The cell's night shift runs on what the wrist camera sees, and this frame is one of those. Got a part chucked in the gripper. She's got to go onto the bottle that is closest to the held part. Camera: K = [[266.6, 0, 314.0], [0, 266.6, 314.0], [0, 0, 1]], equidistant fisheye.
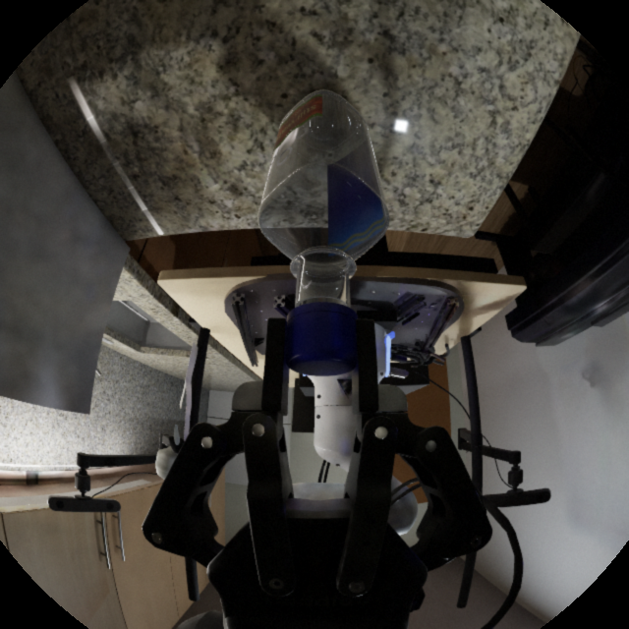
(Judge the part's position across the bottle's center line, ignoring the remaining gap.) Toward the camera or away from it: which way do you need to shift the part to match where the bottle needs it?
Away
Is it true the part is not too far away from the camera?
Yes
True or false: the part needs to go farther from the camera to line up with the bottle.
True
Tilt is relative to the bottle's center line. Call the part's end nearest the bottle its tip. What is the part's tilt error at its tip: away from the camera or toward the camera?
The tip is off by 4° away from the camera.
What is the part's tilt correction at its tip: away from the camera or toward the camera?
The tip needs 4° toward the camera.
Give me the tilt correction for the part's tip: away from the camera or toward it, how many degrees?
Toward the camera, 4°
